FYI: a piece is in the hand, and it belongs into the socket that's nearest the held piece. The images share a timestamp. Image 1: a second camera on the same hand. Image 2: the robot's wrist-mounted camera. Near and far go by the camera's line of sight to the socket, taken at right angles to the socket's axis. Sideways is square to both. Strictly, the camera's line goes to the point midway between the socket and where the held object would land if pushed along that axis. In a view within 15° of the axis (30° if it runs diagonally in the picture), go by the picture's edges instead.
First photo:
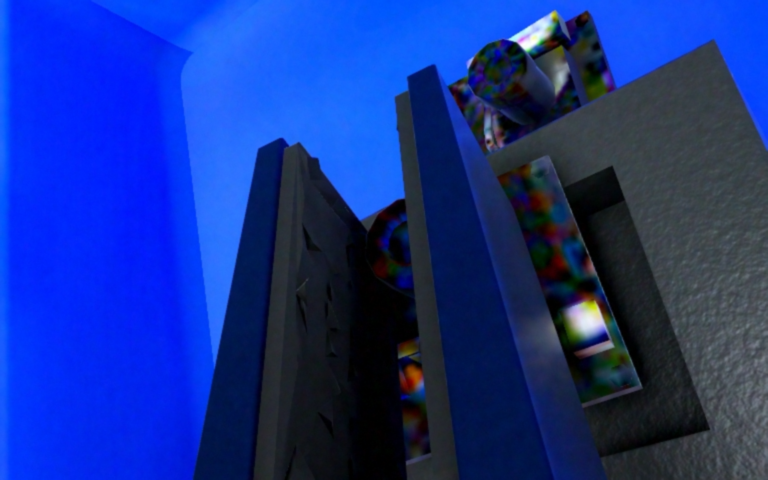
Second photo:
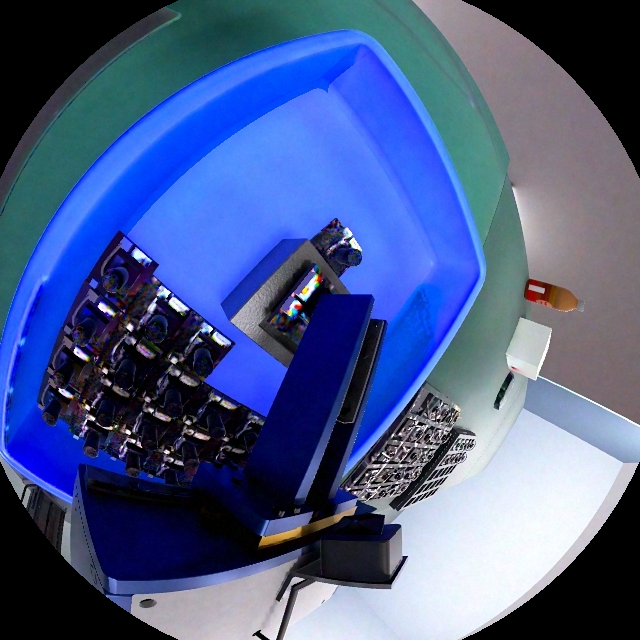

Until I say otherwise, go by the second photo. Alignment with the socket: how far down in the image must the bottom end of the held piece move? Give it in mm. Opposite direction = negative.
+6
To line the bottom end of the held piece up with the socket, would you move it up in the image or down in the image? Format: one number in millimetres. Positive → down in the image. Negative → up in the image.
+6
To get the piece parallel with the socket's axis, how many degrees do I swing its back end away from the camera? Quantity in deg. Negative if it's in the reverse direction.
-12
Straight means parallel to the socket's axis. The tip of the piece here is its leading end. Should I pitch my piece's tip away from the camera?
Yes.
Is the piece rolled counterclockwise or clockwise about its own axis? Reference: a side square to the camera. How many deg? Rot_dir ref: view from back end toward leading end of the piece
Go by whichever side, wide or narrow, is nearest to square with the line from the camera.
11° clockwise
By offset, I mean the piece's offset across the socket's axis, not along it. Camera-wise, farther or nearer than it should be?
Nearer
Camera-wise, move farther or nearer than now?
Farther
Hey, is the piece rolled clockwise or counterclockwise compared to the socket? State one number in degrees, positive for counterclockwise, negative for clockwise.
+3
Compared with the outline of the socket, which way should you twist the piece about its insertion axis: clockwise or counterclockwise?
Twist it clockwise.
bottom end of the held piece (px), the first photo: [476, 311]
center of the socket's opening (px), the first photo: [529, 333]
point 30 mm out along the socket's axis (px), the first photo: [424, 304]
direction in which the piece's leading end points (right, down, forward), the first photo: [0.42, 0.34, 0.84]
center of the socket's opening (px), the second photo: [305, 320]
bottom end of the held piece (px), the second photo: [309, 310]
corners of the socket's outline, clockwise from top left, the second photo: [307, 270], [346, 316], [303, 364], [257, 324]
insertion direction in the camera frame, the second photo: [-0.49, -0.28, 0.83]
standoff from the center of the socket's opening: 5 mm
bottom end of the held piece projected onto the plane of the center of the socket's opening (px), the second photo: [305, 308]
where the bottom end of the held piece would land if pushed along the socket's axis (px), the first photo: [492, 315]
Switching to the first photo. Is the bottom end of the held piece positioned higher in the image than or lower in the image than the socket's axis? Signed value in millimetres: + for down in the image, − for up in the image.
-1
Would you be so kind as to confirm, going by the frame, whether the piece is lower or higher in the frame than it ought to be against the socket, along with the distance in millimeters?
Higher, 1 mm
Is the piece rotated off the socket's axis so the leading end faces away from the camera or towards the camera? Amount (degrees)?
8° away
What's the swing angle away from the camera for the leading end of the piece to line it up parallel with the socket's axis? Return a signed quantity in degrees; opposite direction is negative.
-8
